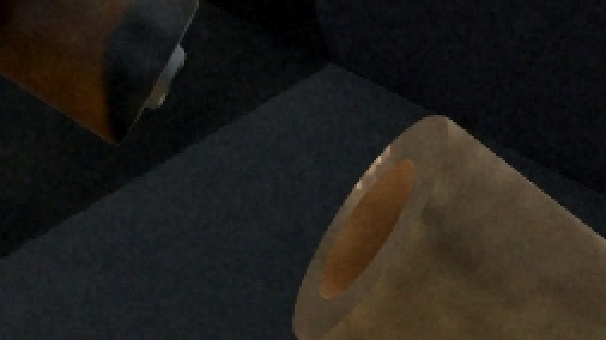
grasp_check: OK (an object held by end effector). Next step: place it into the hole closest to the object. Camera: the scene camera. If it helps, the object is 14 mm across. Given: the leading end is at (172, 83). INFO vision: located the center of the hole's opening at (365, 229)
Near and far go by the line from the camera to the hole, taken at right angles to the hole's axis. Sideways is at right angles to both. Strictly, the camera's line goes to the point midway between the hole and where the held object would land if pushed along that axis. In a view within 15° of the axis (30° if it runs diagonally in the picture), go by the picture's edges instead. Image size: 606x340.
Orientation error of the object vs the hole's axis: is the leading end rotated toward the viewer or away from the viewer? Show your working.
If it were straight, the object would be seen about 86° from end-on
It's seen about 88° from end-on
Its back end leans 88 - 86 = 2° away from the viewer, so its leading end points toward the viewer
Answer: Toward
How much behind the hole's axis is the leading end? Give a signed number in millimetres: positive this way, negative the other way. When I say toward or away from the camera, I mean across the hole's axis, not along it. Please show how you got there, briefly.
Leading end at (172, 83), hole at (365, 229)
Gap along the axis ≈ 21.7 mm
Pushed straight in, it lands at (373, 224)
Its miss has a component of 4.6 px toward the viewer
Scale that way ≈ 2.98 px/mm
Offset = 4.6 / 2.98 = 1.5 mm
Answer: -1.5
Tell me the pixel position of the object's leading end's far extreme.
(170, 82)
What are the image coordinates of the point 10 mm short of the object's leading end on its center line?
(64, 10)
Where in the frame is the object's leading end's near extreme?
(174, 84)
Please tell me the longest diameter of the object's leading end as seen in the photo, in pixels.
167 px
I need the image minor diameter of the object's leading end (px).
5 px
